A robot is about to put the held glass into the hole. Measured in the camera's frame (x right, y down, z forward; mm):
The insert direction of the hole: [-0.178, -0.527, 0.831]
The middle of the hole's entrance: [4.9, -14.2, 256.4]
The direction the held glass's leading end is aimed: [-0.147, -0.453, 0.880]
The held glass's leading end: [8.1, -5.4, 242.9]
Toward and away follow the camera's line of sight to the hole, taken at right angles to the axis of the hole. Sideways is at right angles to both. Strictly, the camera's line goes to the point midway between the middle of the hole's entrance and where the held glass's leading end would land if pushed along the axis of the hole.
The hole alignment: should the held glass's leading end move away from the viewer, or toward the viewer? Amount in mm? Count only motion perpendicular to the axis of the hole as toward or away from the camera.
toward, 0.3 mm
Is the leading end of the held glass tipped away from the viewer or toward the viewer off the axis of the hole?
away
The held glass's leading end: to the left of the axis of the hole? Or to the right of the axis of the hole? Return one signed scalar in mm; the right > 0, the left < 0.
0.2
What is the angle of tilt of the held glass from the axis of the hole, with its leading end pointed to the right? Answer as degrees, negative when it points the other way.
0.0
